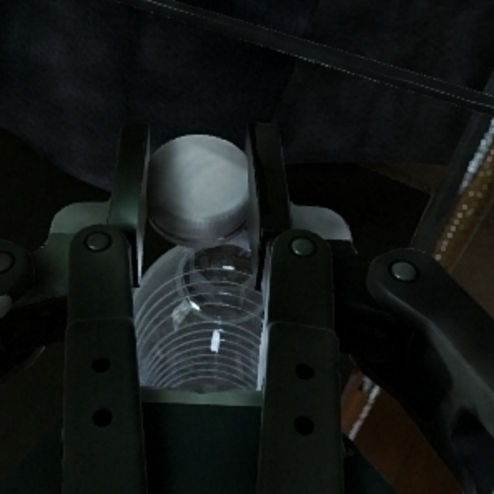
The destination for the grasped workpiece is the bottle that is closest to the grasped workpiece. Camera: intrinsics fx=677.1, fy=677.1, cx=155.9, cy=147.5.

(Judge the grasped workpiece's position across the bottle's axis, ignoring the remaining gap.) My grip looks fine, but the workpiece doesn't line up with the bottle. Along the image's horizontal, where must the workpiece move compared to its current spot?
To the right of it.
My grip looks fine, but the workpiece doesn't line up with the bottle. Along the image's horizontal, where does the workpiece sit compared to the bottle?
To the left of it.
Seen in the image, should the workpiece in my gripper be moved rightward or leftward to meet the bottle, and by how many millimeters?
Rightward, 9 mm
